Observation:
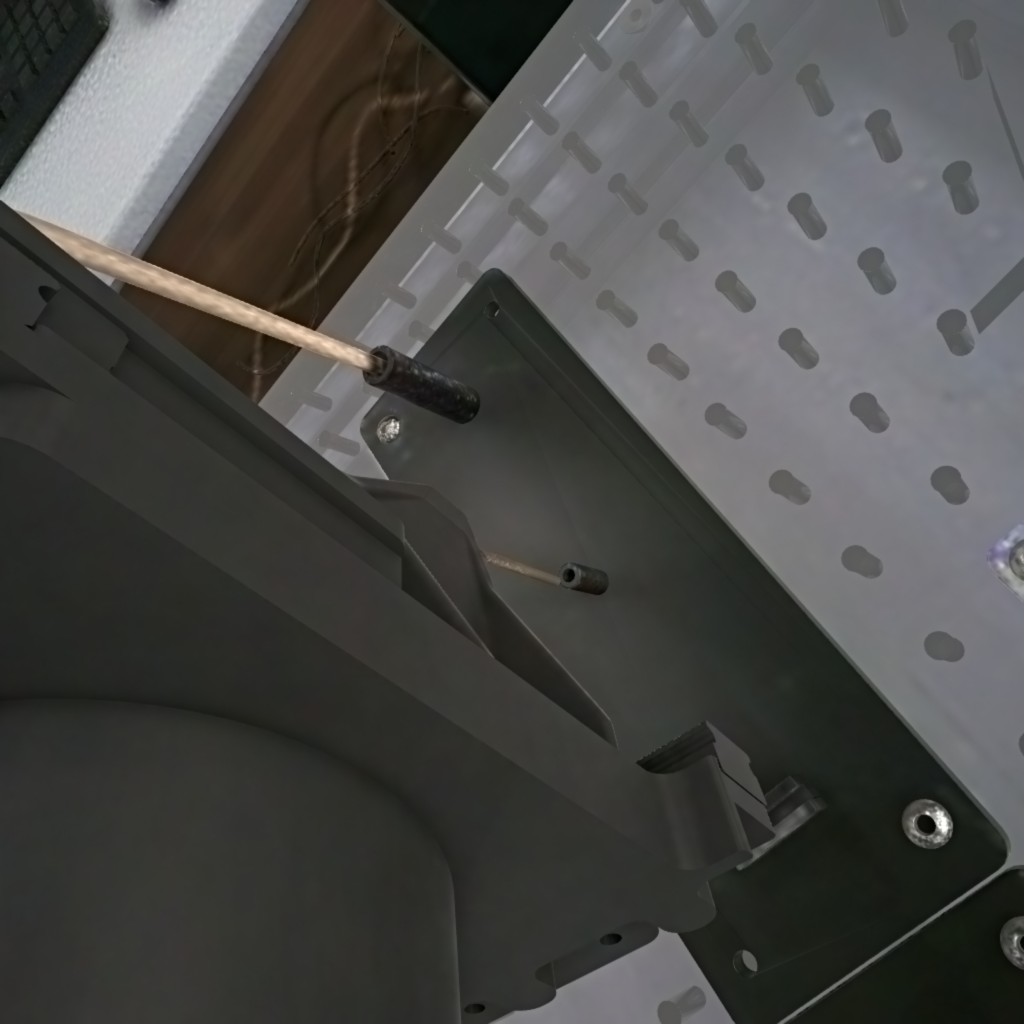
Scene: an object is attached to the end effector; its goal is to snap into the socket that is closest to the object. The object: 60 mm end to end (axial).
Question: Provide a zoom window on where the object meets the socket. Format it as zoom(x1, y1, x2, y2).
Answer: zoom(480, 530, 610, 660)
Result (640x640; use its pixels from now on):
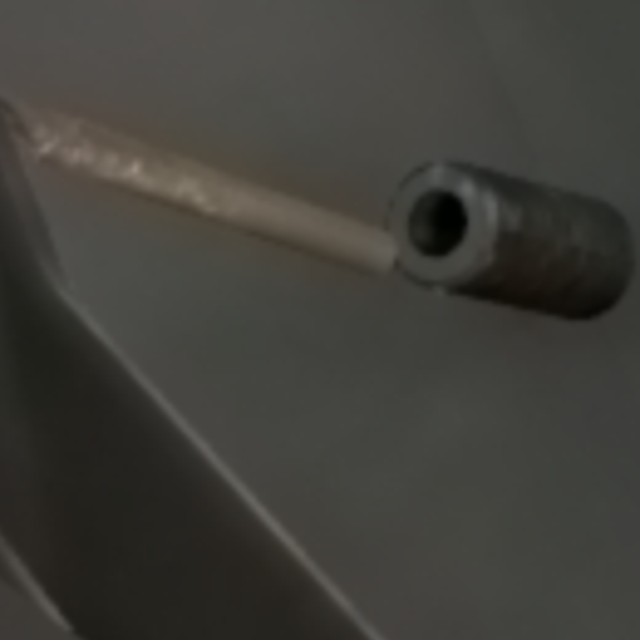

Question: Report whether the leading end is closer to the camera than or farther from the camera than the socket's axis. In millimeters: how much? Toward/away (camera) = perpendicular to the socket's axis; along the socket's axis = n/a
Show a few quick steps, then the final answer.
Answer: Leading end at (378, 253), socket at (437, 223)
Gap along the axis ≈ 5.4 mm
Pushed straight in, it lands at (435, 267)
Its miss has a component of 8.0 px closer to the camera
Scale that way ≈ 17.36 px/mm
Offset = 8.0 / 17.36 = 0.5 mm
Answer: 0.5 mm closer

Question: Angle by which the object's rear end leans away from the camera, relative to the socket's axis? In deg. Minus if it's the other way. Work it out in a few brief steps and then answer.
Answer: Leading end at (378, 253)
30 mm back along its center line: (37, 133)
If it were straight, that would be at (9, 168)
The difference has a component of 17.7 px closer to the camera
At about 18.73 px/mm, that's 17.7 / 18.73 = 0.9 mm
Its rear end leans asin(0.9 / 30) = 2° that way, so its leading end points farther from the camera
Answer: -2

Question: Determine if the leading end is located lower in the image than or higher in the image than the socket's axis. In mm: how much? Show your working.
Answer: Leading end at (378, 253), socket at (437, 223)
Gap along the axis ≈ 5.4 mm
Pushed straight in, it lands at (435, 267)
Its miss has a component of 42.7 px down in the image
Scale that way ≈ 20.37 px/mm
Offset = 42.7 / 20.37 = 2.1 mm
Answer: 2.1 mm lower

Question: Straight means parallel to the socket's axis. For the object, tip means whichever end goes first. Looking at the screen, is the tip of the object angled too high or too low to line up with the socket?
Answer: Too low

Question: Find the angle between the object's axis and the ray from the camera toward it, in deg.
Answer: 31

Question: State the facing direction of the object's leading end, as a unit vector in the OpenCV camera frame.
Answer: [0.52, 0.24, 0.82]

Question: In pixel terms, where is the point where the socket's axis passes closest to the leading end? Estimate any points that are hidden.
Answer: (380, 209)
